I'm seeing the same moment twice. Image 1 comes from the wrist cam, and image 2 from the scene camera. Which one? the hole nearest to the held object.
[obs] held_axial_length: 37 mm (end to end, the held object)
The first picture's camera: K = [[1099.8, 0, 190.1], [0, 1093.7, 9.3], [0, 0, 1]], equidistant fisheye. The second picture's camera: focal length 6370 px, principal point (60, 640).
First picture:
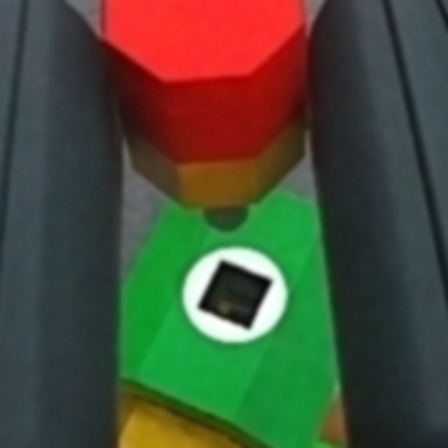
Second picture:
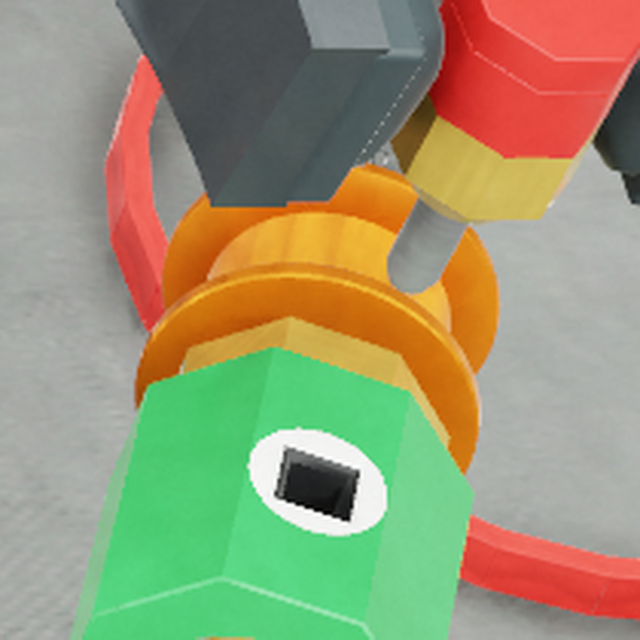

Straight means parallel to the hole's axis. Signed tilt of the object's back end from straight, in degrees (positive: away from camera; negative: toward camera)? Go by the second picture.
-2°
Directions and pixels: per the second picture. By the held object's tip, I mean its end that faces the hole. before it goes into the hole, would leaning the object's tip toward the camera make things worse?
no
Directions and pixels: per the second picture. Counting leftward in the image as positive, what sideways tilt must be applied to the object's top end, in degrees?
3°
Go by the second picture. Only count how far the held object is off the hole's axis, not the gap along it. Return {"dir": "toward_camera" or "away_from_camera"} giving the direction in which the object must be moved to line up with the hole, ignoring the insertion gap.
{"dir": "toward_camera"}
